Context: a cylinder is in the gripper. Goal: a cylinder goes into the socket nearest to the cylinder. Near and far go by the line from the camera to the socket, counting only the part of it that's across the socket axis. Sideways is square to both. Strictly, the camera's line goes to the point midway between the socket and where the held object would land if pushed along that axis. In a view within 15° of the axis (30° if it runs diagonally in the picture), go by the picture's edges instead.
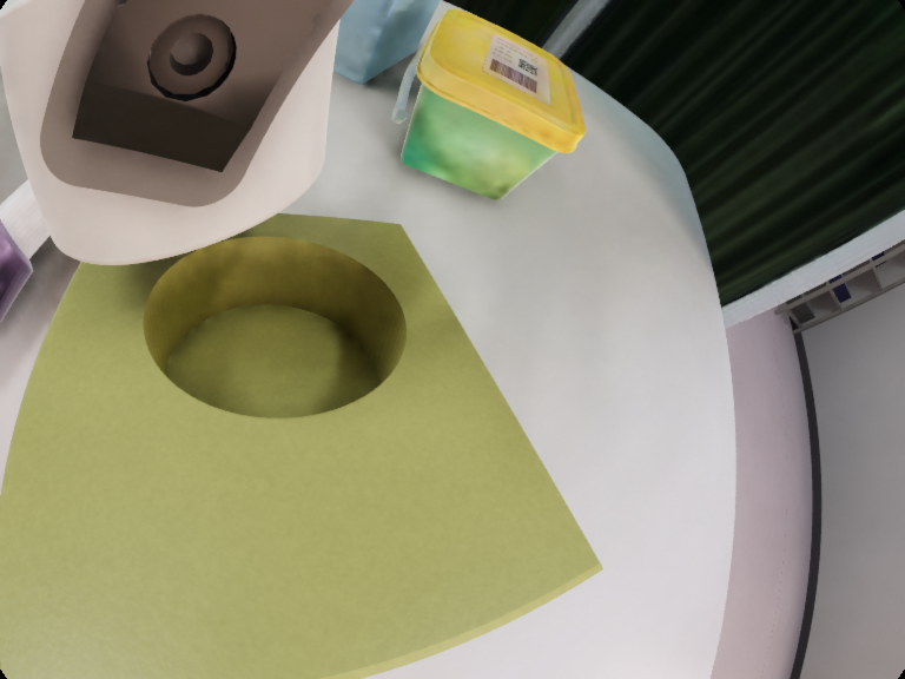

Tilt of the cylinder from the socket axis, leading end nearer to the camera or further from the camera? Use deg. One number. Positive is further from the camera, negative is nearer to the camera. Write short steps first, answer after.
Leading end at [183, 170]
10 mm back along its center line: [176, 120]
If it were straight, that would be at [187, 117]
The difference has a component of 1.8 px nearer to the camera
At about 1.59 px/mm, that's 1.8 / 1.59 = 1.1 mm
Its rear end leans asin(1.1 / 10) = 6° that way, so its leading end points further from the camera
So: 6
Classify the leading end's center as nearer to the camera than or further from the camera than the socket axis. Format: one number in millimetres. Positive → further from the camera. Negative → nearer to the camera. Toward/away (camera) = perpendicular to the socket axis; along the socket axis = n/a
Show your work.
Leading end at [183, 170], socket at [276, 304]
Gap along the axis ≈ 23.0 mm
Pushed straight in, it lands at [183, 273]
Its miss has a component of 33.1 px further from the camera
Scale that way ≈ 2.93 px/mm
Offset = 33.1 / 2.93 = 11.3 mm
So: 11.3
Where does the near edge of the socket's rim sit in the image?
[299, 417]
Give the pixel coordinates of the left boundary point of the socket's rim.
[144, 309]
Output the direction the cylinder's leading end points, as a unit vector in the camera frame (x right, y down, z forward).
[-0.24, 0.62, 0.75]
